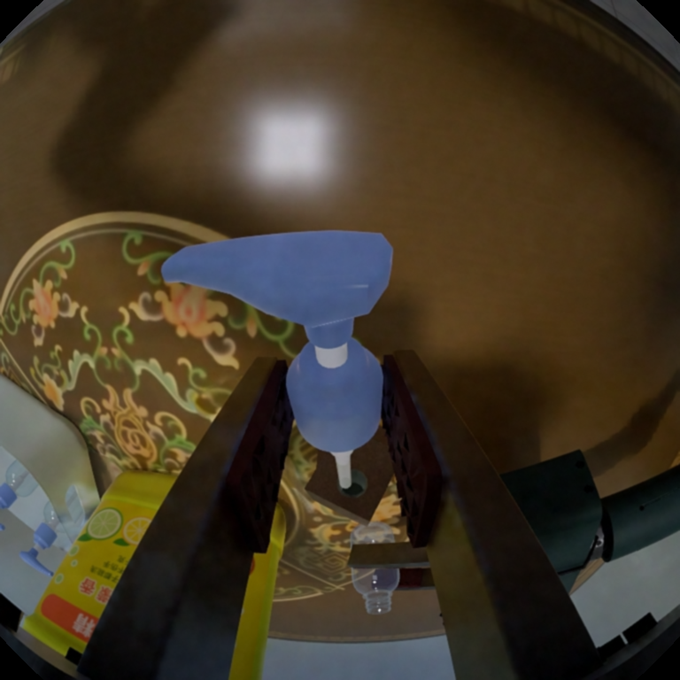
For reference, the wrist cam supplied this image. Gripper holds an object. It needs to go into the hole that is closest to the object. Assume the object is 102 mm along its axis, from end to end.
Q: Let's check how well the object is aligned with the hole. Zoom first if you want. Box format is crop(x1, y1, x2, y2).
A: crop(290, 430, 390, 530)
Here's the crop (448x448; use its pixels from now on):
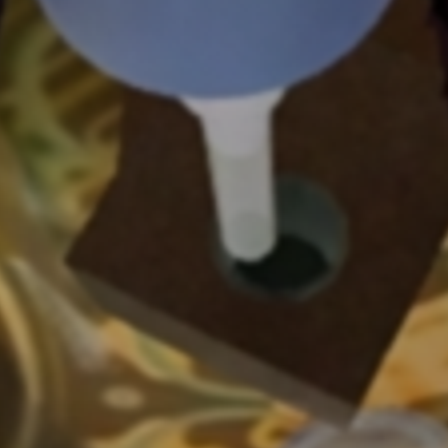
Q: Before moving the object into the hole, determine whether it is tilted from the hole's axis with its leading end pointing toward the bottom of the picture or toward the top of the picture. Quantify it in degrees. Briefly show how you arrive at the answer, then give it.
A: Leading end at (249, 235)
30 mm back along its center line: (235, 114)
If it were straight, that would be at (236, 147)
The difference has a component of 33.2 px toward the top of the picture
At about 13.37 px/mm, that's 33.2 / 13.37 = 2.5 mm
Its tail end leans asin(2.5 / 30) = 5° that way, so its leading end points toward the bottom of the picture
Final answer: 5 degrees down
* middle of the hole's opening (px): (279, 237)
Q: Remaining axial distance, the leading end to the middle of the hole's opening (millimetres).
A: Hard to tell when looking along the axis: roughly 0 to 7 mm. A side view would settle it.
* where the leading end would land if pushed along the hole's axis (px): (249, 237)
